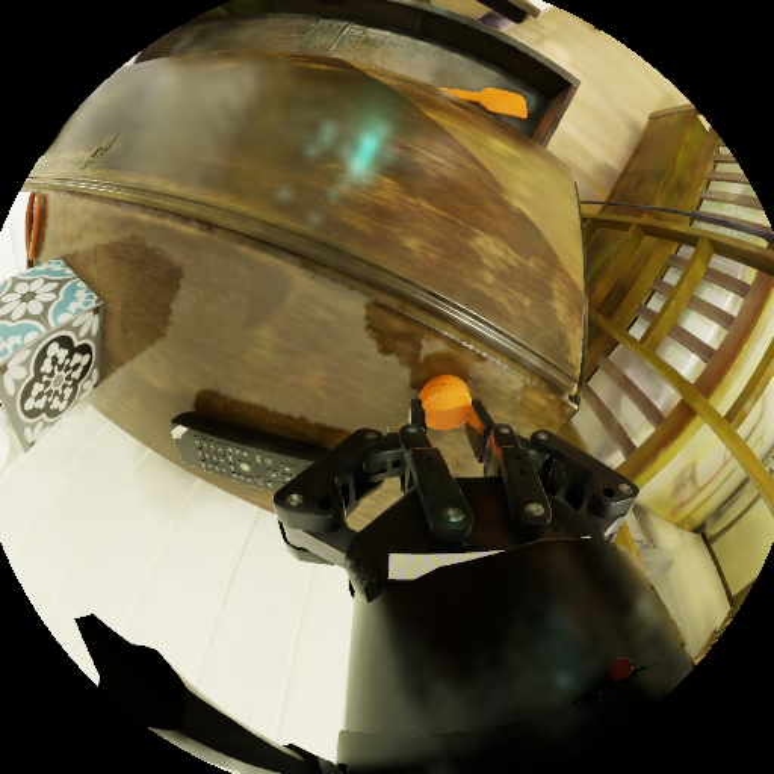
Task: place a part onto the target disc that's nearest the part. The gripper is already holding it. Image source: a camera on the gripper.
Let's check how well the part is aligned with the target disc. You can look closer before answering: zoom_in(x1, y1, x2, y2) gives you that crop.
zoom_in(360, 310, 520, 470)
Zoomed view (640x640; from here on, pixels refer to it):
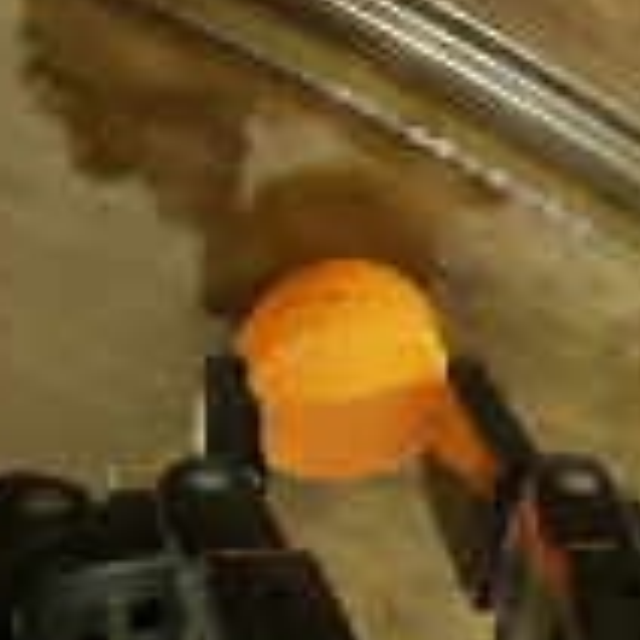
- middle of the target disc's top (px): [338, 384]
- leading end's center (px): [340, 376]
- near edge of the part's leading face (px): [326, 296]
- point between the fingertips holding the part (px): [336, 415]
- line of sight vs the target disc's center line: 36°
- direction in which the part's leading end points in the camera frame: [0.05, -0.64, 0.77]
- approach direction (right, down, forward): [0.07, -0.52, 0.85]
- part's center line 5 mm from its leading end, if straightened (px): [343, 396]
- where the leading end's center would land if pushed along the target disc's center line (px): [338, 363]
